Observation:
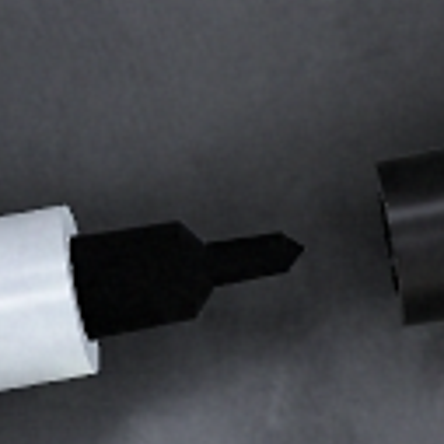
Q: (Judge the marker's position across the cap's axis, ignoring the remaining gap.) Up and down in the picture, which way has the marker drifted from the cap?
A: Up

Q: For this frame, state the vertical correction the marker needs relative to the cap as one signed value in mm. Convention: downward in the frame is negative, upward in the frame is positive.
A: -1.1 mm

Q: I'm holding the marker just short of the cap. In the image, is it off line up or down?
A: up
